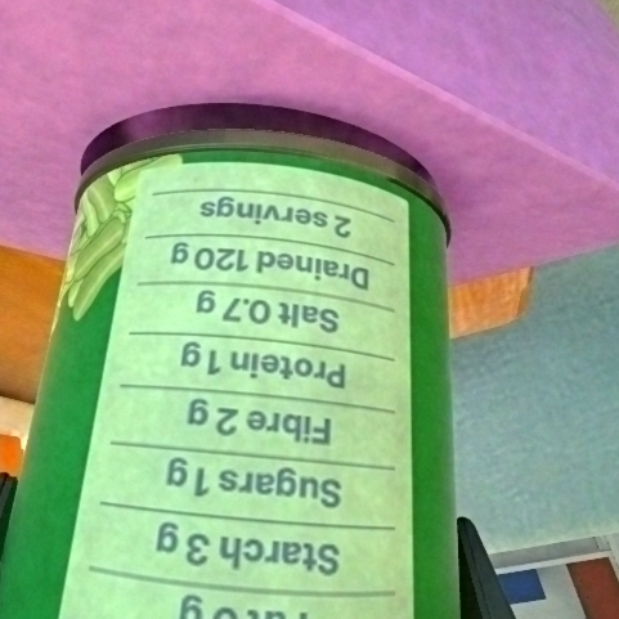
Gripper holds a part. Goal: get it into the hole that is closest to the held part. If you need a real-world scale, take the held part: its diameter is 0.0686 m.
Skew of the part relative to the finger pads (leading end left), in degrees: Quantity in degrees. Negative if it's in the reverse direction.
1
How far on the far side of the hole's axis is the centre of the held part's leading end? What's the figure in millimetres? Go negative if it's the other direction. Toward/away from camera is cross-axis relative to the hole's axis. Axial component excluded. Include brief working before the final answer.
Leading end at (261, 228), hole at (258, 207)
Gap along the axis ≈ 6.5 mm
Pushed straight in, it lands at (265, 197)
Its miss has a component of 11.1 px towards the camera
Scale that way ≈ 2.15 px/mm
Offset = 11.1 / 2.15 = 5.2 mm
Answer: -5.2
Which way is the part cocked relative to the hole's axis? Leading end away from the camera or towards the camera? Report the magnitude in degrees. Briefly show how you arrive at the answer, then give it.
Leading end at (261, 228)
50 mm back along its center line: (235, 515)
If it were straight, that would be at (229, 514)
The difference has a component of 0.0 px towards the camera
At about 0.6 px/mm, that's 0.0 / 0.6 = 0.0 mm
Its rear end leans asin(0.0 / 50) = 0° that way
Answer: 0°
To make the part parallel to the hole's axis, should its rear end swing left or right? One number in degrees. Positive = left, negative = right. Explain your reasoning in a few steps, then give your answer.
Leading end at (261, 228)
50 mm back along its center line: (235, 515)
If it were straight, that would be at (229, 514)
The difference has a component of 6.4 px right
At about 6.25 px/mm, that's 6.4 / 6.25 = 1.0 mm
Its rear end leans asin(1.0 / 50) = 1° that way, so its leading end points left
Answer: 1
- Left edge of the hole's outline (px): (85, 188)
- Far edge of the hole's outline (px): (252, 264)
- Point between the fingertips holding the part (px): (245, 513)
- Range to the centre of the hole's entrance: 11.4 cm
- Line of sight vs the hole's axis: 65°
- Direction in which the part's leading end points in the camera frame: [0.09, -0.93, 0.35]
